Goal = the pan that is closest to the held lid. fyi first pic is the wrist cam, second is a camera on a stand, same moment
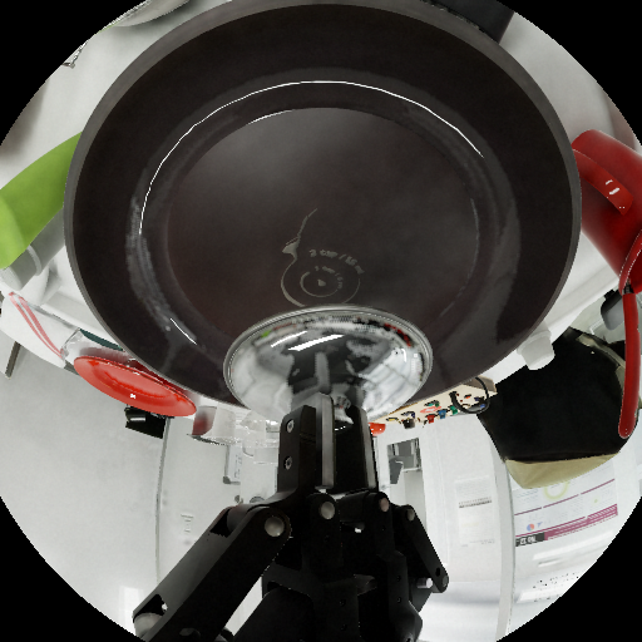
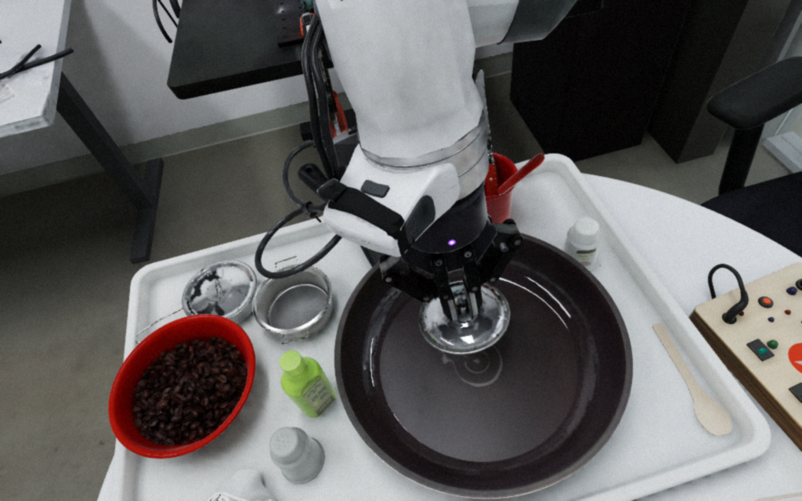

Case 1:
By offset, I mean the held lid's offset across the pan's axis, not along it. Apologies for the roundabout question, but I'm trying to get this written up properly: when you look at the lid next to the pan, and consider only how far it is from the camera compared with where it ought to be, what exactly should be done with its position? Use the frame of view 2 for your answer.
Move it closer to the camera
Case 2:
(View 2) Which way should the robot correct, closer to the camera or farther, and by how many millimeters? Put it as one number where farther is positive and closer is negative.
-9.2 mm
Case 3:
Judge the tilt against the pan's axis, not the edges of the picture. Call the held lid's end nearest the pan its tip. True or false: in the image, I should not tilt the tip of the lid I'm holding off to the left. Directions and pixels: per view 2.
False
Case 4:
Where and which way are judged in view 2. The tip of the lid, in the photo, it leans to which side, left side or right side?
right
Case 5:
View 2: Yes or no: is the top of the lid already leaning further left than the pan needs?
yes
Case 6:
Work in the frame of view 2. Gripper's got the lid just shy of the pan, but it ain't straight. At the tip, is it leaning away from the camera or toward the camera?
Toward
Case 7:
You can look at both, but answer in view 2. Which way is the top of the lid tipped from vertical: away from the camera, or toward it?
away
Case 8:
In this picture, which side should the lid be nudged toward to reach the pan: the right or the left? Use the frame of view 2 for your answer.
It should be nudged toward the right.
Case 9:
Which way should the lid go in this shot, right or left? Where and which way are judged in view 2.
It should go right.
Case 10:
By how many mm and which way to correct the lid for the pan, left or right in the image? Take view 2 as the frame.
12.6 mm right
